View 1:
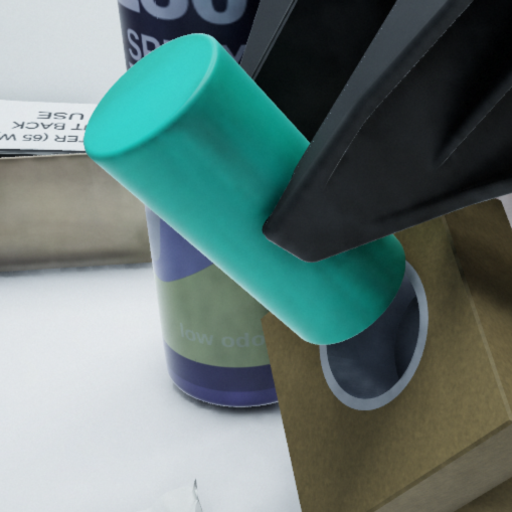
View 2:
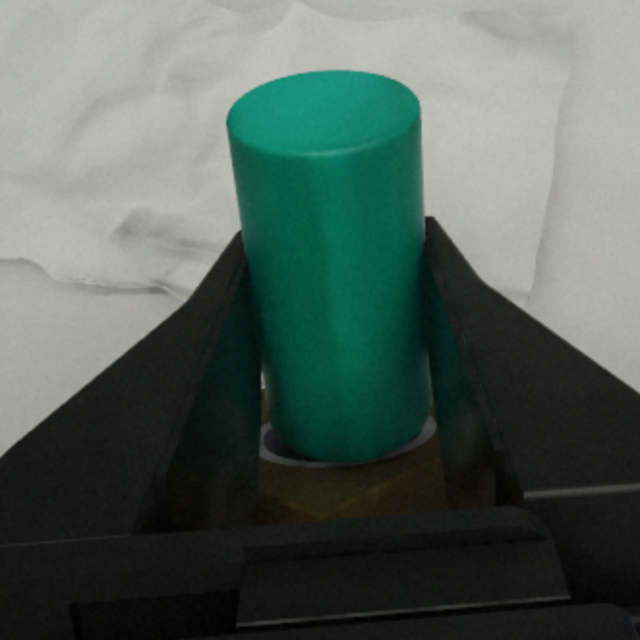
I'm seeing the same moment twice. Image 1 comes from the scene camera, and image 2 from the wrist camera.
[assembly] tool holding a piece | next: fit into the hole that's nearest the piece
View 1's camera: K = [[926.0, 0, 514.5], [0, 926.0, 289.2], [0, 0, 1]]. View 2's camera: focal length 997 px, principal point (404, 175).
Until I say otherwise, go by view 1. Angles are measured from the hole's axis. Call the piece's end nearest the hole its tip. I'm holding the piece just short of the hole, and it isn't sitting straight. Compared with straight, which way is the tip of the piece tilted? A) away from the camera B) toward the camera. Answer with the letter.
A
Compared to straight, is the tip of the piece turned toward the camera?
No
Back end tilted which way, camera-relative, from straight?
Toward the camera.
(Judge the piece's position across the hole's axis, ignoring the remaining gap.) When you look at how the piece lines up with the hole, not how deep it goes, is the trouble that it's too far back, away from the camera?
Yes
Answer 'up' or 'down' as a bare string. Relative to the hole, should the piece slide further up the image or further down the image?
down
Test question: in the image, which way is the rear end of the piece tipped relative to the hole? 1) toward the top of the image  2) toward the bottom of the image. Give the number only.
1
